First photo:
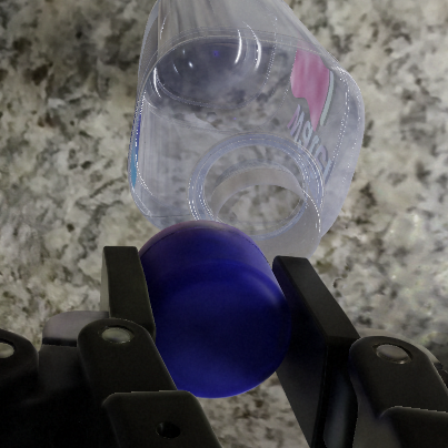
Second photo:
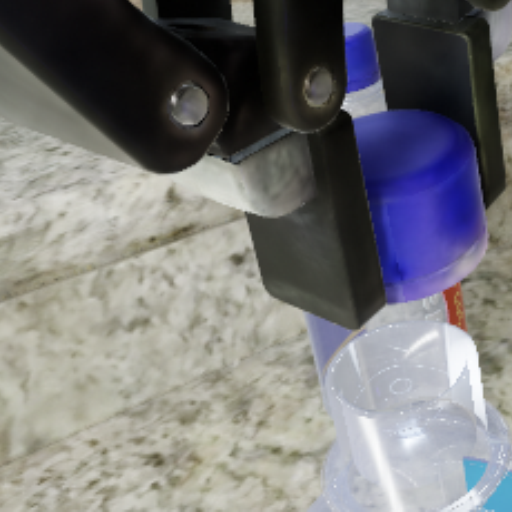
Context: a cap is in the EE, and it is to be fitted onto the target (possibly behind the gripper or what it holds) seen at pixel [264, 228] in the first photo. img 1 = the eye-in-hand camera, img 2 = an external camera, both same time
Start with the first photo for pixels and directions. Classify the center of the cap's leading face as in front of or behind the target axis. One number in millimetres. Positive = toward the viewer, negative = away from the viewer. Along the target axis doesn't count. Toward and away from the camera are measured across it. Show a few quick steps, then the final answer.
The first photo: leading end at (198, 285), target at (264, 228)
The second photo: leading end at (403, 247), target at (401, 364)
Let g be the gap along the axis, d the offset away from the first photo's camera, and s the offset to the right in the first photo
s ≈ -16.3 mm
In the first photo it looks 8.4 mm out along the axis: 0.46 g + 0.89 d + 0.09 s = 8.4
In the second photo it looks 19.8 mm out along the axis: 0.8 g + 0.31 d - 0.52 s = 19.8
Solving: g = 12.3 mm, d = 4.7 mm
Answer: -4.7
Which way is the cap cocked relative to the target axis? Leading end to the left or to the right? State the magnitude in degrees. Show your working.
Leading end at (198, 285)
20 mm back along its center line: (214, 332)
If it were straight, that would be at (204, 338)
The difference has a component of 11.0 px to the right
At about 5.27 px/mm, that's 11.0 / 5.27 = 2.1 mm
Its back end leans asin(2.1 / 20) = 6° that way, so its leading end points to the left
Answer: Left, 6 deg
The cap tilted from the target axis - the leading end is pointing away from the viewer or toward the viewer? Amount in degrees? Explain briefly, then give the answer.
Leading end at (198, 285)
20 mm back along its center line: (214, 332)
If it were straight, that would be at (204, 338)
The difference has a component of 3.8 px toward the viewer
At about 4.49 px/mm, that's 3.8 / 4.49 = 0.8 mm
Its back end leans asin(0.8 / 20) = 2° that way, so its leading end points away from the viewer
Answer: Away, 2 deg
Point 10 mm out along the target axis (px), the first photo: (270, 249)
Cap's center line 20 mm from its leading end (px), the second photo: (385, 152)
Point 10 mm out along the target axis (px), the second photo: (392, 314)
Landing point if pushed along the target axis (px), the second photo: (413, 304)
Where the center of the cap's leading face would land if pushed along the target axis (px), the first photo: (195, 257)
